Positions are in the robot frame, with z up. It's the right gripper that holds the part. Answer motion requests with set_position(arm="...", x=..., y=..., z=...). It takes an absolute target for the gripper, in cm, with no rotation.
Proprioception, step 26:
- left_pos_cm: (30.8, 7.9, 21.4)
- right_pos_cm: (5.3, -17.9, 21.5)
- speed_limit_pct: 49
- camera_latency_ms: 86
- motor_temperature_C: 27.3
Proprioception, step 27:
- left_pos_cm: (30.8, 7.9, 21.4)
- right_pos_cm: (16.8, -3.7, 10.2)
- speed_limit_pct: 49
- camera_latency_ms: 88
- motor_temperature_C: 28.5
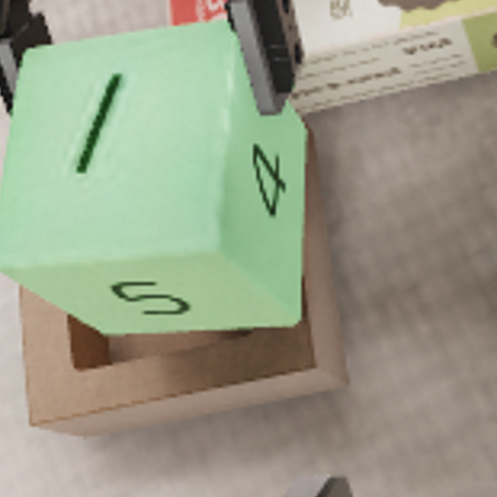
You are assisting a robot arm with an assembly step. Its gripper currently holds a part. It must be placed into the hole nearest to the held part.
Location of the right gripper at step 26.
(5.3, -17.9, 21.5)
